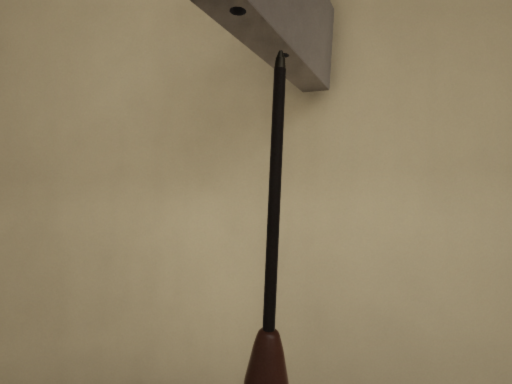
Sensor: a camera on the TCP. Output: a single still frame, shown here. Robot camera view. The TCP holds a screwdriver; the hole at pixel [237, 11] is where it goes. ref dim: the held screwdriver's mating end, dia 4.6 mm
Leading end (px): (280,51)
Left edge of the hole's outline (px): (229,10)
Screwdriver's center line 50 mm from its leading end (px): (274,183)
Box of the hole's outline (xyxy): [229, 6, 246, 15]
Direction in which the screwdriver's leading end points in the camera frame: [0.05, -1.00, 0.02]
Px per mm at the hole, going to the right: 2.9
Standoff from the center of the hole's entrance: 8 mm
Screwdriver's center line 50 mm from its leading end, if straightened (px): (274,183)
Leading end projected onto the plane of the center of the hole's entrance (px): (281,28)
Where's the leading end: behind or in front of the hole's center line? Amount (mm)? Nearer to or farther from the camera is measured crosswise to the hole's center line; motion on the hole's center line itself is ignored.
Behind, 10 mm
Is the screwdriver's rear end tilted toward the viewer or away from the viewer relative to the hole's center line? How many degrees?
Toward, 5°
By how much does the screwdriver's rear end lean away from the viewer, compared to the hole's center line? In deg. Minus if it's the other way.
-5
